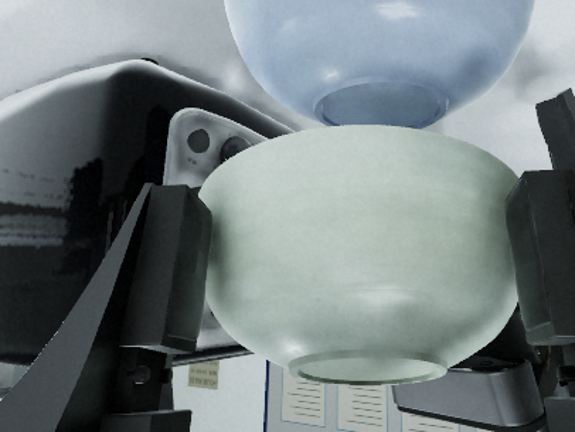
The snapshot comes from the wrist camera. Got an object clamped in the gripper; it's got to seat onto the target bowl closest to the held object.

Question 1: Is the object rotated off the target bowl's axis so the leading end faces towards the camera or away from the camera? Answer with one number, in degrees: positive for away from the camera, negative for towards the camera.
19

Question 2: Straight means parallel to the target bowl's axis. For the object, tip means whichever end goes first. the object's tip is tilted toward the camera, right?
no

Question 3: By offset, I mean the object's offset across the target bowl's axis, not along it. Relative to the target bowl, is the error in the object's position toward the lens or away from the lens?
Away from the lens

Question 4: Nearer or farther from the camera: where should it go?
nearer

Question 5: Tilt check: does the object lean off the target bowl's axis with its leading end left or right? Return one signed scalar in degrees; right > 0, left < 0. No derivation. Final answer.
-1

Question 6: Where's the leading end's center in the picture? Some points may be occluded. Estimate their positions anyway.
(362, 227)

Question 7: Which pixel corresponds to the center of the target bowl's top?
(380, 112)

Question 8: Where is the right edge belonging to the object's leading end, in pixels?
(522, 224)

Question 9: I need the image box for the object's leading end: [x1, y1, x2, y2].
[196, 121, 526, 284]

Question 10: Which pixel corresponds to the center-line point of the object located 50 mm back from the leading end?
(364, 353)

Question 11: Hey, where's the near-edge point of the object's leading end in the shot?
(355, 121)

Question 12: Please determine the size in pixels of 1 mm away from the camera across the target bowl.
1.0

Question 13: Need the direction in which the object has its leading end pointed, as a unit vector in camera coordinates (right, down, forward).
[-0.01, -0.84, 0.54]

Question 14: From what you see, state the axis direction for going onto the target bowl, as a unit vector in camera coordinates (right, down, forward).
[0.00, -0.97, 0.23]

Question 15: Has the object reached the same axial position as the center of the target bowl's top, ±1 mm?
no

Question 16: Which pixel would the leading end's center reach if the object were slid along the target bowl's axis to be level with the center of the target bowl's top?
(361, 126)
